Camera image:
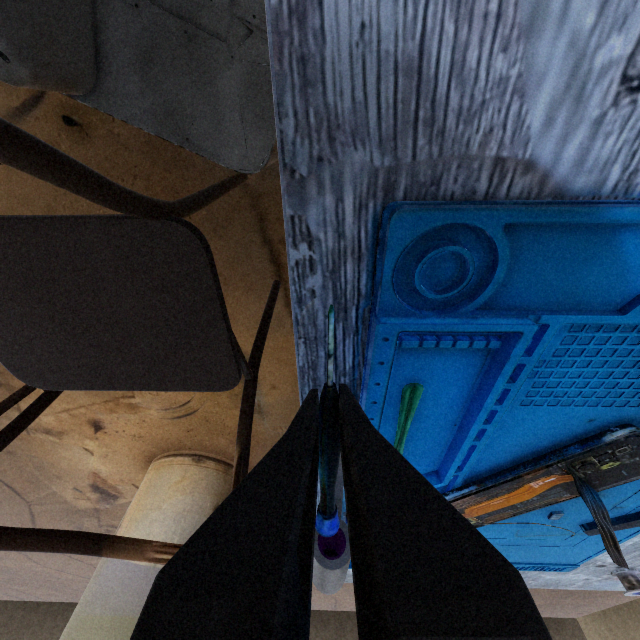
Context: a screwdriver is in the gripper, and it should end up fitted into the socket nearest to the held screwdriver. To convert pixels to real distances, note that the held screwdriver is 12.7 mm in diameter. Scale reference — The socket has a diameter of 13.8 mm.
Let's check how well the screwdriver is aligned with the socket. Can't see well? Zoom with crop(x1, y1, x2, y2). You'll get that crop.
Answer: crop(260, 470, 390, 600)
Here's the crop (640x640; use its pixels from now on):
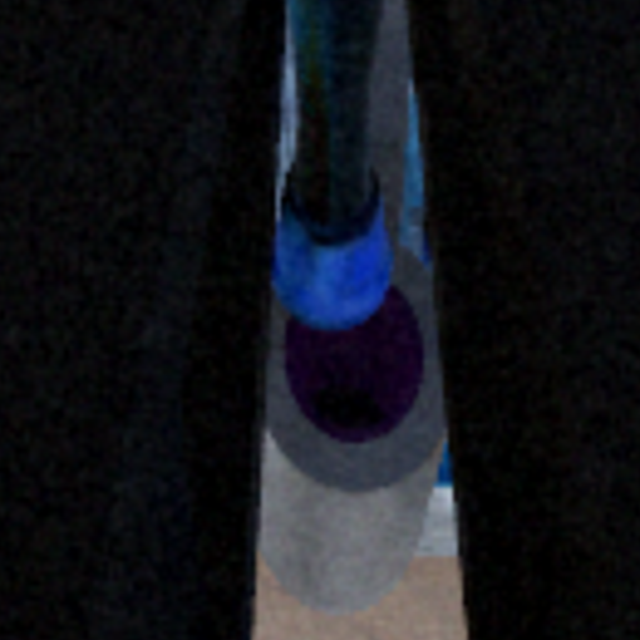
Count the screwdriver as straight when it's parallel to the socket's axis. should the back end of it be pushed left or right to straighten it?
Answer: right
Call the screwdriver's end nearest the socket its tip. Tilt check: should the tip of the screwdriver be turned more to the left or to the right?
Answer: left
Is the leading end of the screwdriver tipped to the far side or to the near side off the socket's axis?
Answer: near side
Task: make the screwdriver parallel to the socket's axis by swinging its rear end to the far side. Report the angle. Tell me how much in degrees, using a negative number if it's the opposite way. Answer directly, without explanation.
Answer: -14
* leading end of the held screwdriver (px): [330, 268]
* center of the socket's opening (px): [353, 350]
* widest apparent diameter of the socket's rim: 152 px
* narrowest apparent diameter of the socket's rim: 120 px
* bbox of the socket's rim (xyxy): [293, 278, 414, 429]
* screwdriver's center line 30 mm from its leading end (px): [334, 62]
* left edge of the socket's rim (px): [293, 339]
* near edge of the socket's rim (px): [346, 428]
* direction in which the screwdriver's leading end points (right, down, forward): [0.00, 0.93, 0.36]
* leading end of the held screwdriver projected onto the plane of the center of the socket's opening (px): [323, 345]
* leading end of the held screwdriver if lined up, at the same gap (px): [362, 273]
